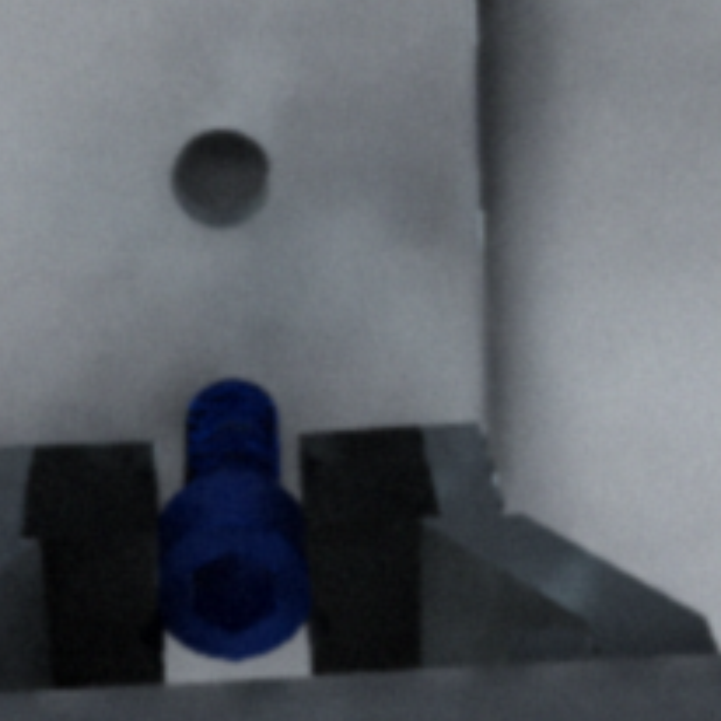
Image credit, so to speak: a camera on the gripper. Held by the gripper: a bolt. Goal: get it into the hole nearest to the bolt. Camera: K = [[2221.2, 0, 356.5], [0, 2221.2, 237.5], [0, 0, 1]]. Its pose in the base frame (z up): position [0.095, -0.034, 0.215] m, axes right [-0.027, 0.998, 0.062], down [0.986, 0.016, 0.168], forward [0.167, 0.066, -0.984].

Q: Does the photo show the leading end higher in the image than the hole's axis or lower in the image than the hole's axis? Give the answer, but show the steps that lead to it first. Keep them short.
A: Leading end at (231, 416), hole at (222, 178)
Gap along the axis ≈ 9.4 mm
Pushed straight in, it lands at (231, 391)
Its miss has a component of 212.7 px down in the image
Scale that way ≈ 10.73 px/mm
Offset = 212.7 / 10.73 = 19.8 mm
Final answer: lower

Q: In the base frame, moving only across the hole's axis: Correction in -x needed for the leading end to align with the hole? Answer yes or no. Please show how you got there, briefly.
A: Move right ≈ -0.6 mm, along [-0.03, 1.00, 0.00]
Move down in the image ≈ -19.8 mm, along [1.00, 0.03, 0.00]
x: -0.6 × -0.03 + -19.8 × 1.0 = -19.8 mm
Final answer: yes

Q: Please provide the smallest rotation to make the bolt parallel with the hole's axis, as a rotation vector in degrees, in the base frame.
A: [0, -14, 0]

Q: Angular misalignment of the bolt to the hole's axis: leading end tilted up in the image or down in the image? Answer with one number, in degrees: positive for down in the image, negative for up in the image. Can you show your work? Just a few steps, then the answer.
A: Leading end at (231, 416)
20 mm back along its center line: (232, 536)
If it were straight, that would be at (233, 479)
The difference has a component of 59.9 px down in the image
At about 12.13 px/mm, that's 59.9 / 12.13 = 4.9 mm
Its tail end leans asin(4.9 / 20) = 14° that way, so its leading end points up in the image
Final answer: -14

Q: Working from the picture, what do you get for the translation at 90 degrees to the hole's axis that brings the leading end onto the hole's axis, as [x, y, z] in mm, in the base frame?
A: [-19.8, -1.2, 0.0]
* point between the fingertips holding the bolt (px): (230, 503)
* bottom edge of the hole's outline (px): (222, 227)
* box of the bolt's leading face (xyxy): [185, 375, 277, 456]
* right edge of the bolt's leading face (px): (278, 416)
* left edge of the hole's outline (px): (172, 179)
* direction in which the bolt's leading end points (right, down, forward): [-0.06, -0.41, 0.91]
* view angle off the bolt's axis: 29°
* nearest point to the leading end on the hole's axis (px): (222, 194)
